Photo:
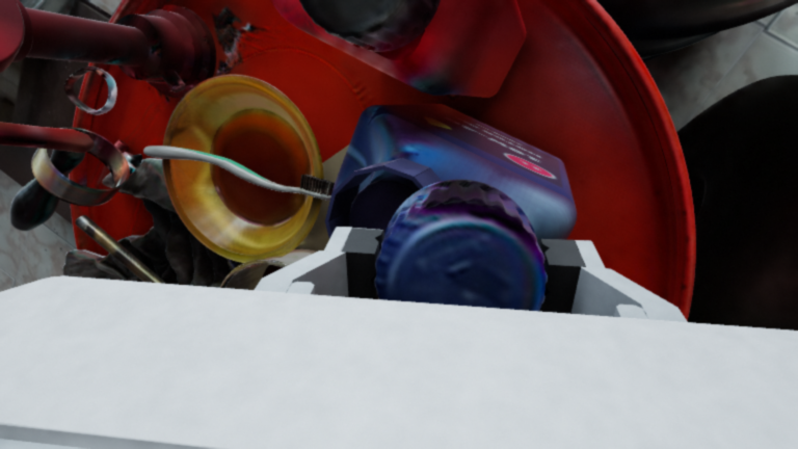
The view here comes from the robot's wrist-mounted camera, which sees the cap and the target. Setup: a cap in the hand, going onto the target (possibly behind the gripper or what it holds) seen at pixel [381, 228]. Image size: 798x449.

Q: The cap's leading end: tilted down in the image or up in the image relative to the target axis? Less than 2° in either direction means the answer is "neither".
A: neither
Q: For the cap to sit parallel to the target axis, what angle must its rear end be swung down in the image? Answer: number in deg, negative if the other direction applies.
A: 1
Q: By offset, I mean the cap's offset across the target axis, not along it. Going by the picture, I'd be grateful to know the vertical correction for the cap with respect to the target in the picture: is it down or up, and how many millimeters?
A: Up, 5.5 mm
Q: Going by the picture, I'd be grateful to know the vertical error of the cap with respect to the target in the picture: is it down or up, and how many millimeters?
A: Down, 5.5 mm
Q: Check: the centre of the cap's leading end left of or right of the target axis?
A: right
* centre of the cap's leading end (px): [458, 255]
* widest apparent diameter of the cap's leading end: 154 px
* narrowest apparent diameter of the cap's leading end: 146 px
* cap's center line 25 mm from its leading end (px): [459, 282]
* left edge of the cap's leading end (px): [383, 252]
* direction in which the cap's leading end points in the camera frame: [0.12, -0.23, 0.97]
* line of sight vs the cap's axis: 17°
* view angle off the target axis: 24°
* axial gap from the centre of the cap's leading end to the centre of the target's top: 5.0 mm
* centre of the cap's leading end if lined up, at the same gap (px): [376, 231]
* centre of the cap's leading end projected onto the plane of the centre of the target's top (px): [461, 250]
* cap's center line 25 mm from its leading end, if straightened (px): [441, 283]
